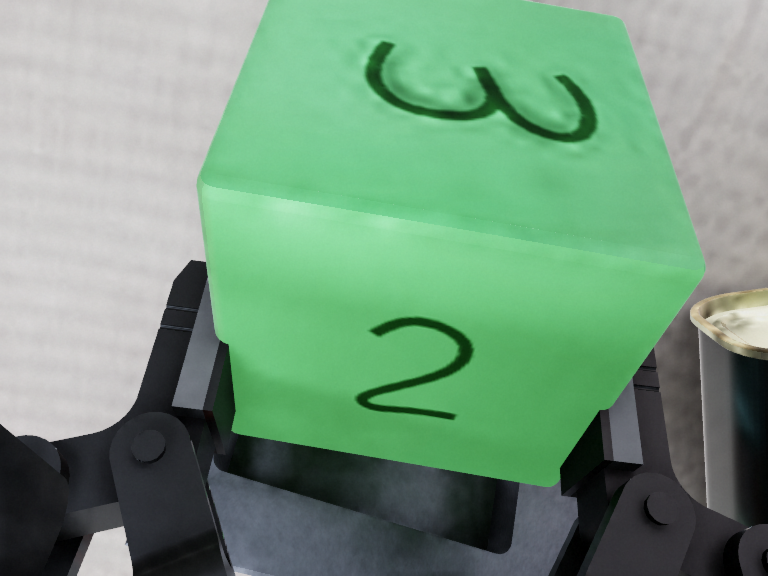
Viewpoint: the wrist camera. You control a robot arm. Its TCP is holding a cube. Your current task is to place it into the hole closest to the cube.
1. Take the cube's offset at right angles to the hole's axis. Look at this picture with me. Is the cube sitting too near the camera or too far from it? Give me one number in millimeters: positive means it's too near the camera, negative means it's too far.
-5 mm
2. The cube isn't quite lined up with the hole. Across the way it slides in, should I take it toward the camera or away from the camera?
toward
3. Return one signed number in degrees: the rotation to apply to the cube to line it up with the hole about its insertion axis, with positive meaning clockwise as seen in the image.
6
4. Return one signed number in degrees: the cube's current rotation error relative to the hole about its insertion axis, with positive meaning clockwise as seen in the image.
-6
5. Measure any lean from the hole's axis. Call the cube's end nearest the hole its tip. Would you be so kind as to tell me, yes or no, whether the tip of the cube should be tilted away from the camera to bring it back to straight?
Yes
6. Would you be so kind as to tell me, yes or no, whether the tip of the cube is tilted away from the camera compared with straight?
No
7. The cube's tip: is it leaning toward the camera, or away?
toward
